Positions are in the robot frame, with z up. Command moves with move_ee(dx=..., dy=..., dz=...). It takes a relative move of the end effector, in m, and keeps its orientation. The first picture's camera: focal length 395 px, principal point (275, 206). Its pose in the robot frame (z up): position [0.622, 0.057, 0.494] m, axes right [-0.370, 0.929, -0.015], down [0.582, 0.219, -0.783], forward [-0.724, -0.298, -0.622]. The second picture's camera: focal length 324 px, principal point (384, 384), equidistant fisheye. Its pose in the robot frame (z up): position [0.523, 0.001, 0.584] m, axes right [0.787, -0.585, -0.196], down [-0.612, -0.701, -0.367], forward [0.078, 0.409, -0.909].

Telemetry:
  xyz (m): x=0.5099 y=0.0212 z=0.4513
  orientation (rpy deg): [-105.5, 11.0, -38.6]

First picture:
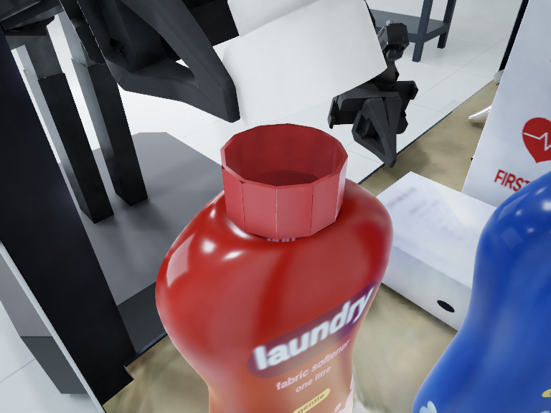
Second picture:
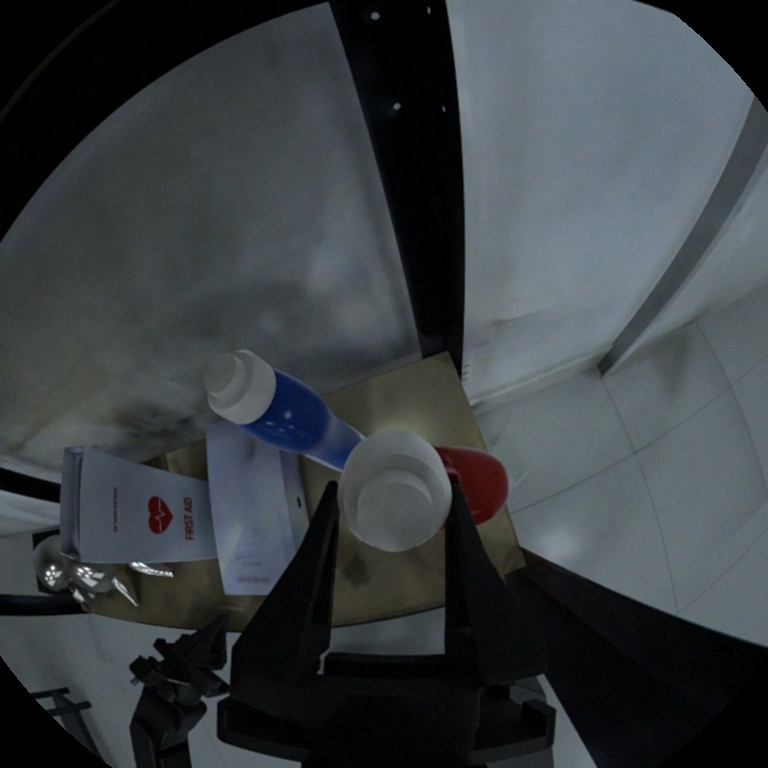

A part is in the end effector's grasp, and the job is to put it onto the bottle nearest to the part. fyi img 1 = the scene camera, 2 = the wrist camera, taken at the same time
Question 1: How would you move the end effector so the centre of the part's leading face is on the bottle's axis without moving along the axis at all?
move_ee(dx=0.0083, dy=-0.0065, dz=0.0000)
